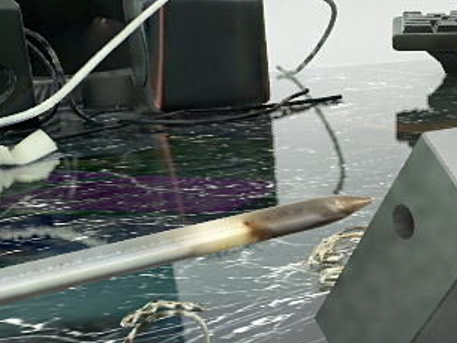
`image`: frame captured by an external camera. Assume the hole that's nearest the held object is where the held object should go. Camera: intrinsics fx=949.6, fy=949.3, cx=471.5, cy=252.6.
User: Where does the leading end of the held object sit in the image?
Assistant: [370, 200]
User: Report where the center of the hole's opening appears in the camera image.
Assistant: [403, 221]
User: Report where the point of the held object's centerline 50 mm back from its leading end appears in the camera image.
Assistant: [68, 267]
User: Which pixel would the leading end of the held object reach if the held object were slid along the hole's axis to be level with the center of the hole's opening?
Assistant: [394, 195]
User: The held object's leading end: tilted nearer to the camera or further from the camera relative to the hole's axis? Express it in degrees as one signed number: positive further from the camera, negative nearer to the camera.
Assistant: -12
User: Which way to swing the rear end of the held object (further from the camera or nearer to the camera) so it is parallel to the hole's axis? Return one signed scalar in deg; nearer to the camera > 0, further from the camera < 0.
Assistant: 12
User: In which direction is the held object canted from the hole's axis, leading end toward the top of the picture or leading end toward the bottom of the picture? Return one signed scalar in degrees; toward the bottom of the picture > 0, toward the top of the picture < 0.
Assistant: 0
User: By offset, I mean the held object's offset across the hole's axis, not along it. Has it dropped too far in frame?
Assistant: No
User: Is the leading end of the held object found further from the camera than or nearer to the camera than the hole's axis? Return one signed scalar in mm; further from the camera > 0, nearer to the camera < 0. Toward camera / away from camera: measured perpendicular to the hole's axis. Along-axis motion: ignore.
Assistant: 1
